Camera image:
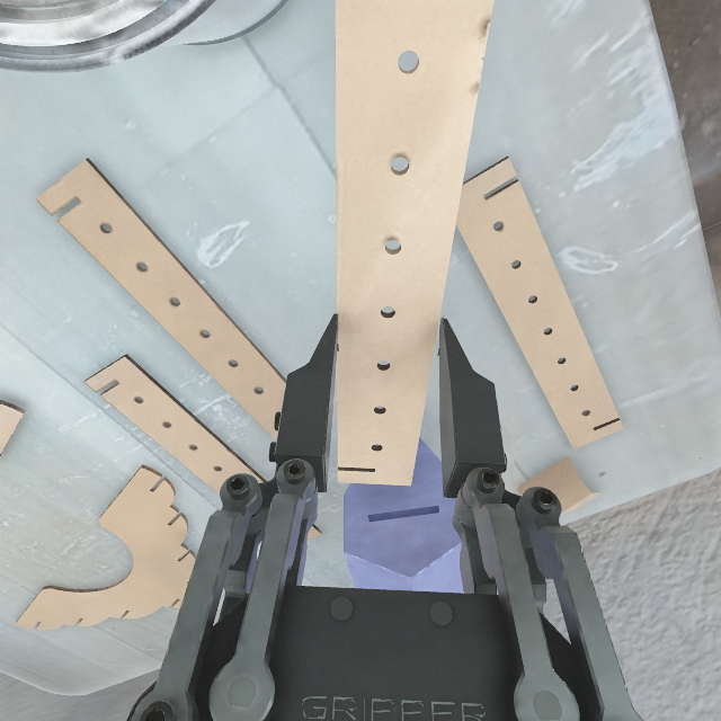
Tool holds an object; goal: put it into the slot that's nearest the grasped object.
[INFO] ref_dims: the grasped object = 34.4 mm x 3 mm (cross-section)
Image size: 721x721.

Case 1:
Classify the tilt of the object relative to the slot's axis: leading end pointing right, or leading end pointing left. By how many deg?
left, 11°
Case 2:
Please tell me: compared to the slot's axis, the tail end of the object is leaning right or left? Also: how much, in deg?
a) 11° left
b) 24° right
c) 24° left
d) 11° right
d
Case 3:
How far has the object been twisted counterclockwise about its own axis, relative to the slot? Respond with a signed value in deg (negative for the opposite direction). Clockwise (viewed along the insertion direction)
-4
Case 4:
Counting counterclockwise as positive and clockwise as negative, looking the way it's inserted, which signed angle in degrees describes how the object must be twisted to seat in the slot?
4°
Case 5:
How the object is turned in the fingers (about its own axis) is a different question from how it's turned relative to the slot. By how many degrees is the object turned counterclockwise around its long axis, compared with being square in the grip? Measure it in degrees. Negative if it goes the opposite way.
0
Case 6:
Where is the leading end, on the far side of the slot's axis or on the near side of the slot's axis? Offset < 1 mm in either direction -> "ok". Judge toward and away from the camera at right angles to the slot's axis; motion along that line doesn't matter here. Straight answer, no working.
far side
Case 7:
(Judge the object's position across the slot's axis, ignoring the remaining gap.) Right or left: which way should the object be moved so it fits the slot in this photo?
right
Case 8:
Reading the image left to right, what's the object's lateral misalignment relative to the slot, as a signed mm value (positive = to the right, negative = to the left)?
-10.2 mm
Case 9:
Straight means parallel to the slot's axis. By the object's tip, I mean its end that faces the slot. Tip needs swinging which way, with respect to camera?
Toward the camera.
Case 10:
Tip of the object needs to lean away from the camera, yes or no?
No
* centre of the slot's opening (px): (403, 513)
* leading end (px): (374, 481)
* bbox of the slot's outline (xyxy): [367, 505, 439, 522]
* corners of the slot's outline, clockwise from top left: (367, 515), (438, 505), (439, 512), (368, 522)
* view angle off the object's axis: 34°
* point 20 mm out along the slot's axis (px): (397, 487)
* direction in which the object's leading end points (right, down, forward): [-0.03, 0.73, 0.68]
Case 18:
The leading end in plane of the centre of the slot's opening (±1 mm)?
no
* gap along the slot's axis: 25.0 mm
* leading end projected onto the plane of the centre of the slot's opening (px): (382, 514)
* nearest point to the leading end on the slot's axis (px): (396, 480)
